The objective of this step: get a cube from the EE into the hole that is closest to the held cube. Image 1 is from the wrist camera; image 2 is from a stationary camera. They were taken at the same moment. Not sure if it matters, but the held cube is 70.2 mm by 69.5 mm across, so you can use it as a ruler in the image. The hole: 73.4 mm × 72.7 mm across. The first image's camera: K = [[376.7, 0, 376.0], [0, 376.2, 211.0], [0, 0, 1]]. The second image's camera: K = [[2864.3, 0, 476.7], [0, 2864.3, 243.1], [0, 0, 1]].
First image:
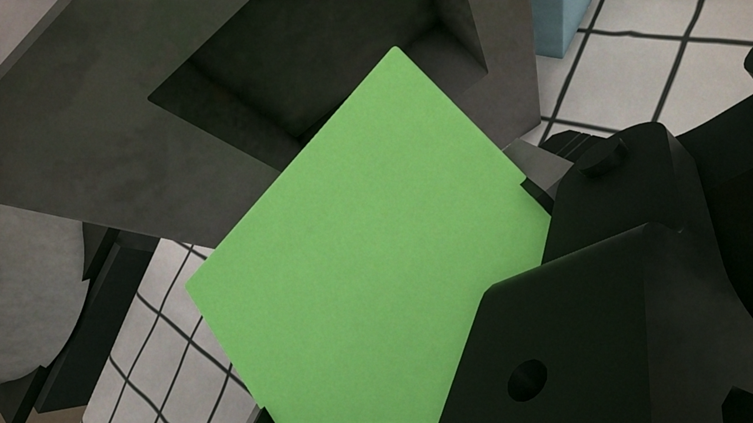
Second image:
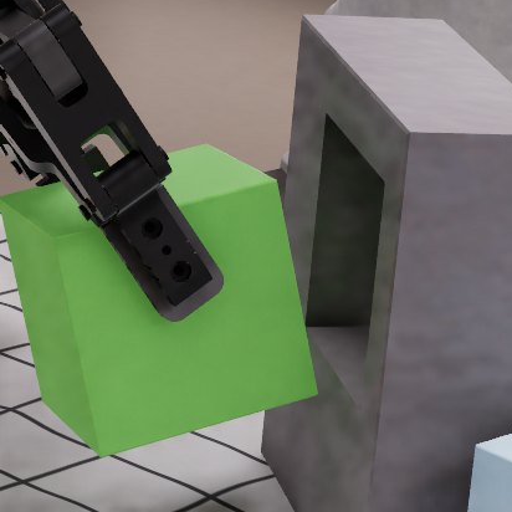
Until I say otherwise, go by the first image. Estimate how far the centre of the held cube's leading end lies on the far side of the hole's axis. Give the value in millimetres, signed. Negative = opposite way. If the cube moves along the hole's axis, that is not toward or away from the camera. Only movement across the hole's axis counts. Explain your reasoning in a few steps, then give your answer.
The first image: leading end at (349, 187), hole at (355, 83)
The second image: leading end at (261, 265), hole at (343, 258)
Let g be the gap along the axis, d the offset away from the first image's camera, and s the offset to the right in the first image
s ≈ -16.4 mm
In the first image it looks 22.6 mm out along the axis: 0.72 g + 0.69 d + 0.07 s = 22.6
In the second image it looks 2.7 mm across the axis (down is positive): 0.87 d + 0.5 s = 2.7
Solving: g = 21.0 mm, d = 12.5 mm
=> 12.5

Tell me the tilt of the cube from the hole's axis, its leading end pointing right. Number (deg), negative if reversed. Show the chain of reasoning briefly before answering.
Leading end at (349, 187)
30 mm back along its center line: (417, 269)
If it were straight, that would be at (398, 277)
The difference has a component of 19.3 px right
At about 3.82 px/mm, that's 19.3 / 3.82 = 5.1 mm
Its back end leans asin(5.1 / 30) = 10° that way, so its leading end points left
=> -10

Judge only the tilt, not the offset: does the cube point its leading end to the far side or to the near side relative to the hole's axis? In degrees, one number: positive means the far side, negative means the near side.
-12

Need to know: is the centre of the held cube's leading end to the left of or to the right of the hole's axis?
left

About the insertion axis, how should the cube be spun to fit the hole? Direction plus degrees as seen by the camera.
CW 7°

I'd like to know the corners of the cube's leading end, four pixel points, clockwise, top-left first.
(393, 42), (462, 122), (330, 251), (181, 285)

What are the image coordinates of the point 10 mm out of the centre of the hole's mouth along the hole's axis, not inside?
(370, 106)

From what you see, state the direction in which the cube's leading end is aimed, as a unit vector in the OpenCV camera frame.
[-0.62, -0.75, 0.24]

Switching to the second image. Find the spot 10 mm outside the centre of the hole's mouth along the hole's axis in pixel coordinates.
(311, 257)

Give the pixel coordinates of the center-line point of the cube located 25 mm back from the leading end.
(186, 286)

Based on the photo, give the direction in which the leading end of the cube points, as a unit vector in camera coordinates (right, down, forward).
[0.91, -0.25, 0.33]

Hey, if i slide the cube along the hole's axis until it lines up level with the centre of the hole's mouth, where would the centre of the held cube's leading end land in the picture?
(326, 266)

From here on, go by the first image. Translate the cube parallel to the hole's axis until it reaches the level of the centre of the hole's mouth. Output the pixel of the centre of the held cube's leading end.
(322, 137)
